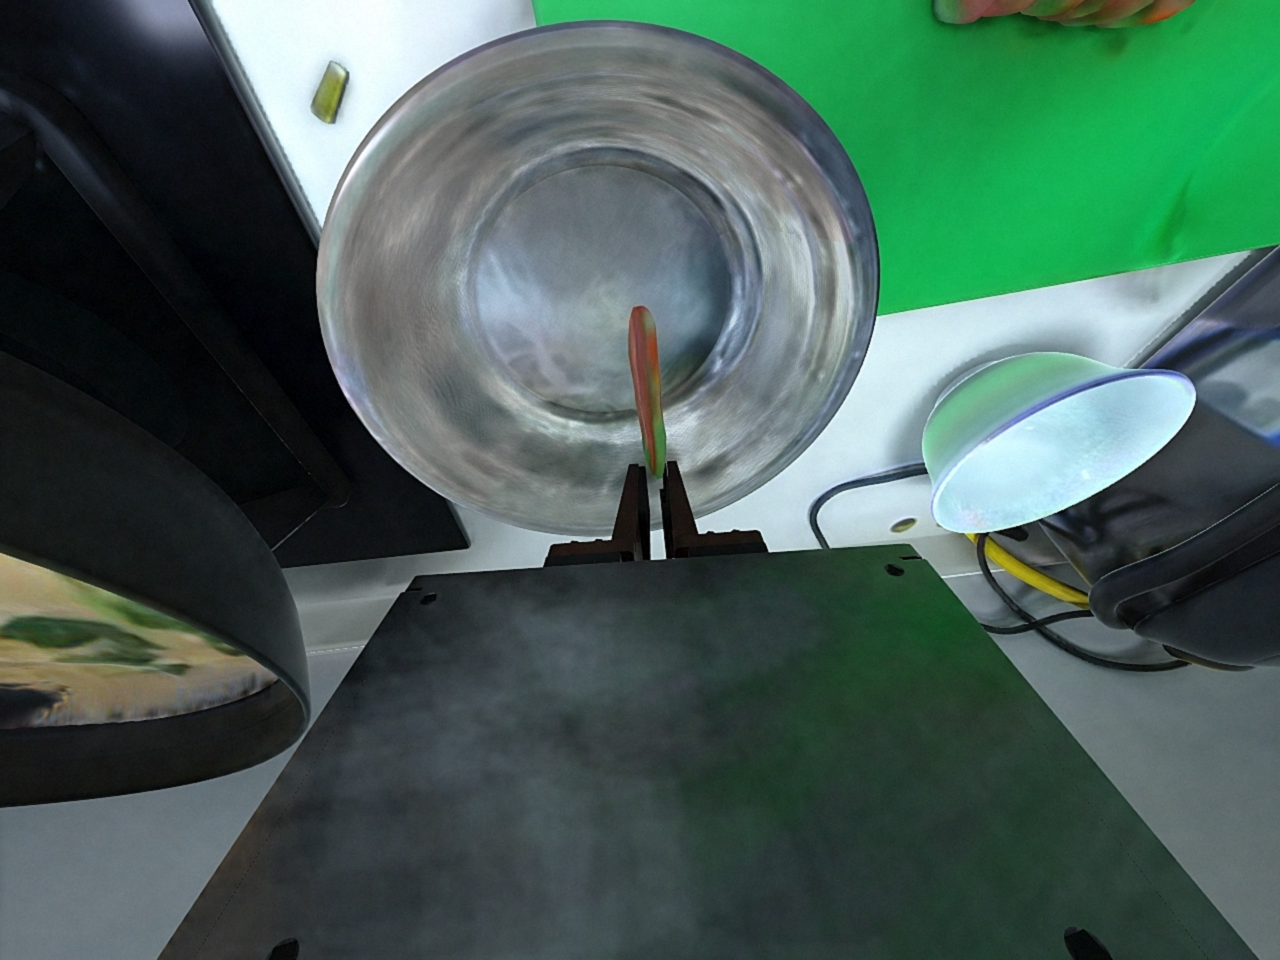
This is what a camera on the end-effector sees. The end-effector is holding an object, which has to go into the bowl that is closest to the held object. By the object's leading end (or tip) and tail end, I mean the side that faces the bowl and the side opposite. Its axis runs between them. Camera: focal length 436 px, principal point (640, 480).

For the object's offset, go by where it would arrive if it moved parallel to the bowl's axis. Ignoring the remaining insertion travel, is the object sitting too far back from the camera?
No.
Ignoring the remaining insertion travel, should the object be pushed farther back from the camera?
Yes.
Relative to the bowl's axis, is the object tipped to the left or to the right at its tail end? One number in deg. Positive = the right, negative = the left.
9
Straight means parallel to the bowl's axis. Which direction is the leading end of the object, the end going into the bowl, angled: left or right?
left
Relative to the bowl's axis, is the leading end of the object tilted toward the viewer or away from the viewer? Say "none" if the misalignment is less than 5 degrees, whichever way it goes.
none
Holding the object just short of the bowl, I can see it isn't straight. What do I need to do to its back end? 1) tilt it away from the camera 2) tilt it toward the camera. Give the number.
1
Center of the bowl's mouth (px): (615, 388)
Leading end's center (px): (638, 388)
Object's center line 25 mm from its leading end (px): (656, 422)
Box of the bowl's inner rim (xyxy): [342, 69, 852, 528]
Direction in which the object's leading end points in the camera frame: [-0.28, -0.66, 0.70]
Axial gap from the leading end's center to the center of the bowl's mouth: 5 mm
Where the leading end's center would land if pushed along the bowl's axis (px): (636, 381)
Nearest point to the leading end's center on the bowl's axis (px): (616, 396)
